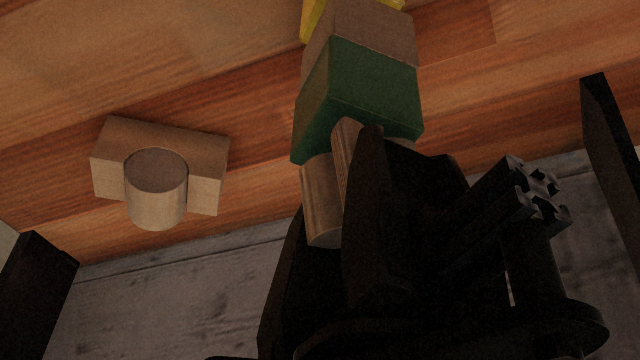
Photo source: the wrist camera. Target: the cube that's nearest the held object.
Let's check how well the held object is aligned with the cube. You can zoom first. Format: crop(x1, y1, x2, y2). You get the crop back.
crop(230, 30, 450, 250)
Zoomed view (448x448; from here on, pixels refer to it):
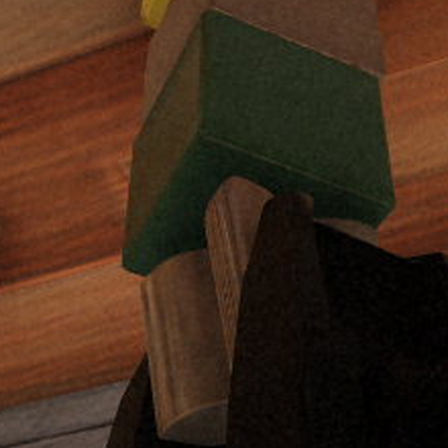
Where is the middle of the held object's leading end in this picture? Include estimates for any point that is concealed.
[255, 256]
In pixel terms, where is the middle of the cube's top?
[253, 240]
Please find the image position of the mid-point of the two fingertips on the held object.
[276, 309]
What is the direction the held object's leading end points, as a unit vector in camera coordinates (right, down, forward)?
[-0.12, -0.79, 0.61]
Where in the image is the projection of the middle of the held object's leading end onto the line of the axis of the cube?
[254, 259]
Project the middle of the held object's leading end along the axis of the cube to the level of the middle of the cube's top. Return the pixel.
[255, 238]
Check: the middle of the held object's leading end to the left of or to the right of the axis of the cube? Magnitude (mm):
Right, 0.2 mm
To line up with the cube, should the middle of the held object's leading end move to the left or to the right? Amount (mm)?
Left, 0.2 mm
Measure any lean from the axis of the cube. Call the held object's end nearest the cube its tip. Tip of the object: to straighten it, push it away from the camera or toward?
Away
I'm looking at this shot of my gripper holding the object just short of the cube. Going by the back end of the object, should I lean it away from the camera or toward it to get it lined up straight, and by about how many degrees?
Toward the camera, 4.4°
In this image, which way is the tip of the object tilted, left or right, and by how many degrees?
Left, 8.8 degrees
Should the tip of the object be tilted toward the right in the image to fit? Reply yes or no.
yes
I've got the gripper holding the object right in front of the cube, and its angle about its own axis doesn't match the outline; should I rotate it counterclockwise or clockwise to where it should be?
Rotate it 6.8° counterclockwise.
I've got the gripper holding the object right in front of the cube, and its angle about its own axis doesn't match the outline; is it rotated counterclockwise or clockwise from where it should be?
It's rotated 6.8° clockwise from where it should be.
